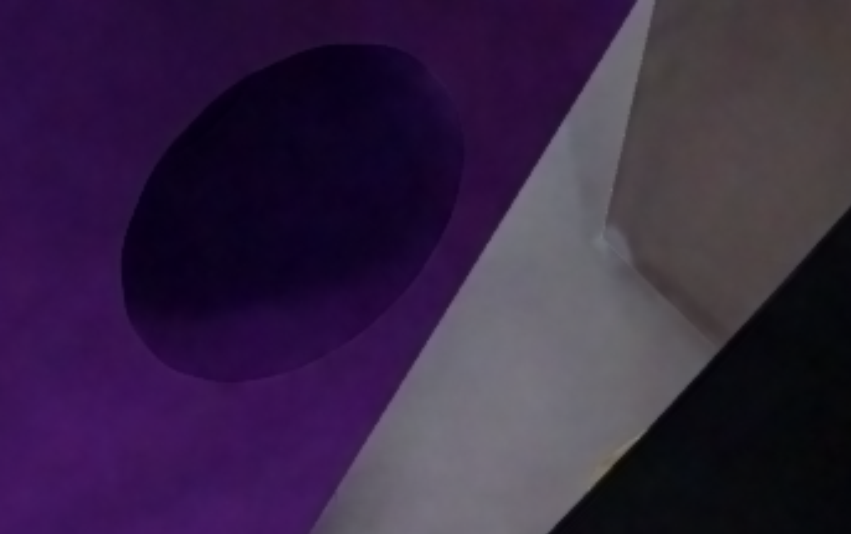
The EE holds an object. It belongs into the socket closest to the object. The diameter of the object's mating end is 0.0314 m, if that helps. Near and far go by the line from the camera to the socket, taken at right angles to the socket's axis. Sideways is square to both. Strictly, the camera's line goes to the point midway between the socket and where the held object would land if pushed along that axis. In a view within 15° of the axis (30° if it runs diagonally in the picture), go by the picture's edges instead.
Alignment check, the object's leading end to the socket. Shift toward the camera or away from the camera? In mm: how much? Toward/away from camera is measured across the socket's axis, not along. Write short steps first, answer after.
Leading end at (600, 471), socket at (305, 232)
Gap along the axis ≈ 31.3 mm
Pushed straight in, it lands at (399, 246)
Its miss has a component of 75.8 px away from the camera
Scale that way ≈ 6.9 px/mm
Offset = 75.8 / 6.9 = 11.0 mm
Final answer: toward, 11.0 mm
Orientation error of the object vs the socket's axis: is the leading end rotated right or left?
left
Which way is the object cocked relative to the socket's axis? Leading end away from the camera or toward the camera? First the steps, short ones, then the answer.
If it were straight, the object would be seen about 70° from end-on
It's seen about 59° from end-on
Its back end leans 70 - 59 = 11° toward the camera, so its leading end points away from the camera
Final answer: away
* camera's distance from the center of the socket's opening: 10.3 cm
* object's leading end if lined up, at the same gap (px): (517, 480)
